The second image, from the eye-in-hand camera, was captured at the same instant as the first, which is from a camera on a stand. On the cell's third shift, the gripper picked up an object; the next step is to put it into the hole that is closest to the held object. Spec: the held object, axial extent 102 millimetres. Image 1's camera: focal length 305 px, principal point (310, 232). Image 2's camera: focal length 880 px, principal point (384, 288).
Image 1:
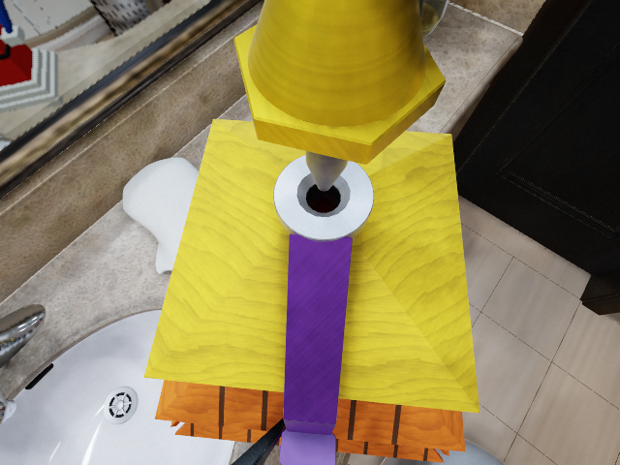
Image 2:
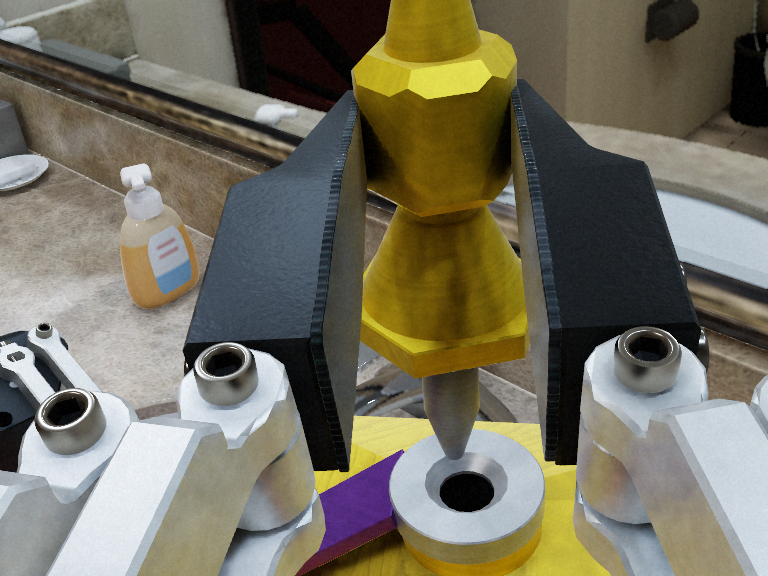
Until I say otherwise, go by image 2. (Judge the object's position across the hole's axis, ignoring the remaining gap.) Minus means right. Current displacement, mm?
1.9 mm
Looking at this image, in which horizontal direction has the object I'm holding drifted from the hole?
To the left.
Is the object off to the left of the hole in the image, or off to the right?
It's off to the left.
